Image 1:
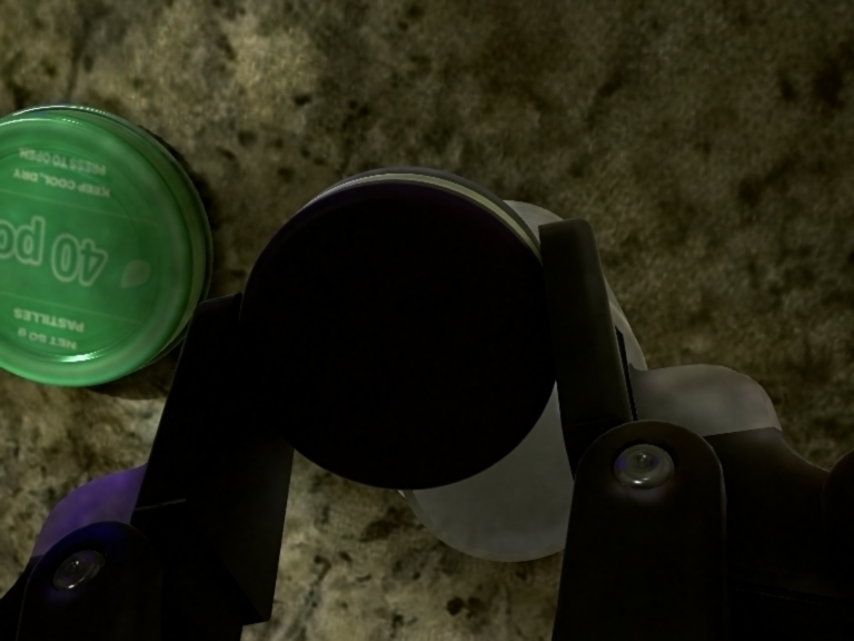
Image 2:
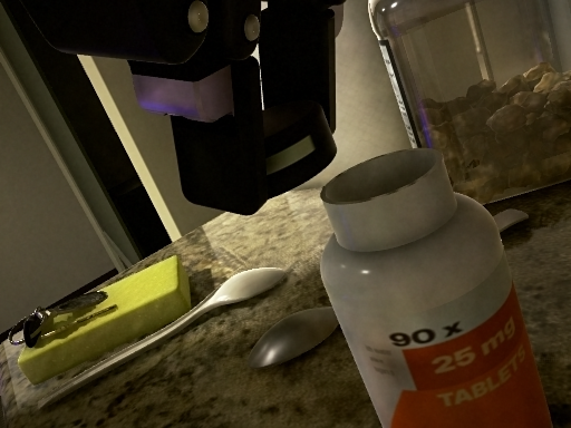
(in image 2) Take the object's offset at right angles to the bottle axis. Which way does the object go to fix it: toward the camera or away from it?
Toward the camera, 8.7 mm.
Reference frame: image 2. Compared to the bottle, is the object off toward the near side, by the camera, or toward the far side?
Toward the far side, 8.7 mm.
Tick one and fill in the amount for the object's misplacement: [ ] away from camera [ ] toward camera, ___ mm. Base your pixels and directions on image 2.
Away from camera, 8.7 mm
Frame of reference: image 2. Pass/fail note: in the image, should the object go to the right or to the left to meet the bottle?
To the right
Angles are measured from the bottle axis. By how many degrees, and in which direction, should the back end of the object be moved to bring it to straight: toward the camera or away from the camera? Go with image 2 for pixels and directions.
3°, away from the camera
